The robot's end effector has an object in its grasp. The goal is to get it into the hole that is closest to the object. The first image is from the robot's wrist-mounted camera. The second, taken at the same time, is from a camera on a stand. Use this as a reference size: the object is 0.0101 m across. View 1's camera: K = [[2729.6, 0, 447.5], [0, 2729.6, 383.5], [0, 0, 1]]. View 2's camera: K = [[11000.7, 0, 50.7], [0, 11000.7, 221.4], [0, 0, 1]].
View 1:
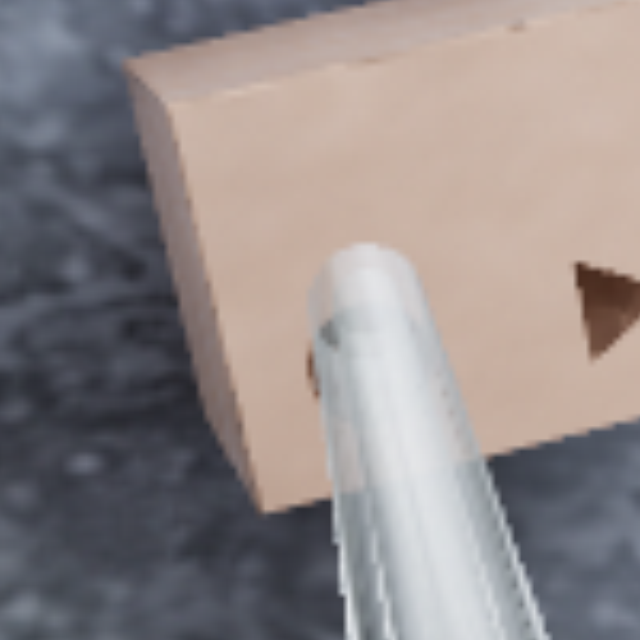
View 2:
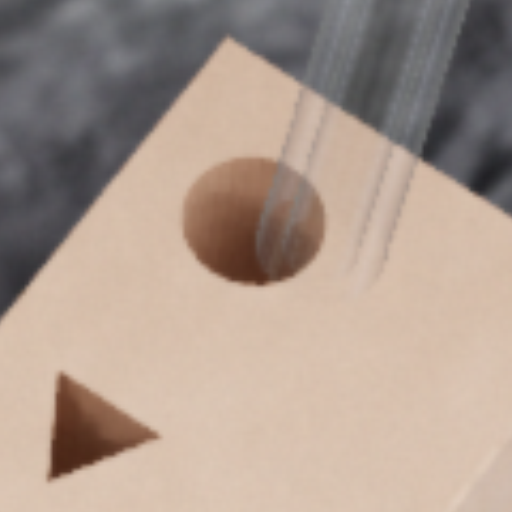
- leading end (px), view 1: x=366, y=302
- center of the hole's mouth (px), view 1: x=370, y=364
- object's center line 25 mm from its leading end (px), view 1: x=380, y=362
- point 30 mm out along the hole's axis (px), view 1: x=439, y=441
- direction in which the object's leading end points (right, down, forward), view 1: [-0.07, -0.22, 0.97]
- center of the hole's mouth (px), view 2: x=253, y=220
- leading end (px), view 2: x=320, y=249
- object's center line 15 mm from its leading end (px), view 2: x=353, y=143
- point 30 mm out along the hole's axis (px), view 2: x=283, y=36
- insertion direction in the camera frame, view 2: [-0.06, 0.46, 0.88]
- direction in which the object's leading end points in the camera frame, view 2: [-0.15, 0.54, 0.83]
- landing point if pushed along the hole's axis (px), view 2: x=317, y=267
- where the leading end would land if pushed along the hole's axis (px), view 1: x=360, y=296
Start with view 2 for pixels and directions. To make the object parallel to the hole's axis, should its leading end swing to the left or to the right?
right
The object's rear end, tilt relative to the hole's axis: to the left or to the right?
right
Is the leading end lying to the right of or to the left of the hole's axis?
right
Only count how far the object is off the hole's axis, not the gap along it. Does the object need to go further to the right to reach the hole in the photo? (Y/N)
N
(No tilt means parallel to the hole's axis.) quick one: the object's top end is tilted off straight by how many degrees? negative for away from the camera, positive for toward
-6°
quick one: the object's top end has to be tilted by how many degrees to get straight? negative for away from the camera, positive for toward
+6°
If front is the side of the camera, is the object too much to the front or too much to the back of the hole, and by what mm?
Too much to the front, 3 mm.
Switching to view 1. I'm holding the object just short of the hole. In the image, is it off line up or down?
up
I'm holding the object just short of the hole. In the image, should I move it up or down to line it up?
down
